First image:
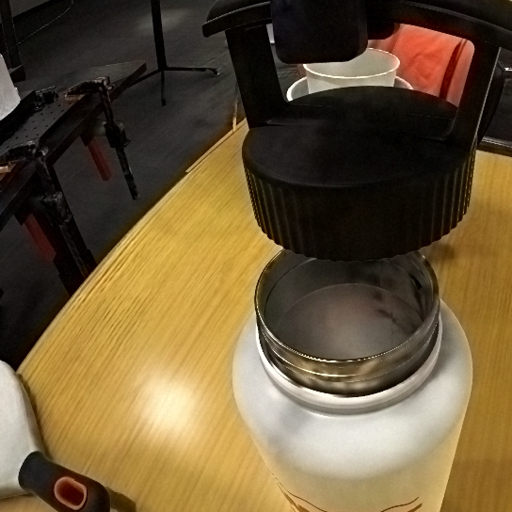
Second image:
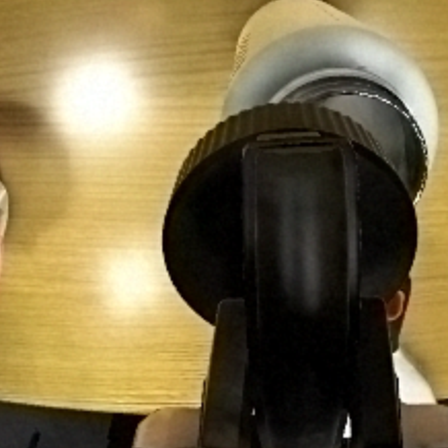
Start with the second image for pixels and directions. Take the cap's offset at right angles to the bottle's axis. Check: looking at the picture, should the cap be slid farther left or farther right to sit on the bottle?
Farther right
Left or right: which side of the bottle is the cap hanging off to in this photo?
left
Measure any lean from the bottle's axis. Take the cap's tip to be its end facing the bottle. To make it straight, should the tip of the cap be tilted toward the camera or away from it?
The tip should be tilted 3° away from the camera.
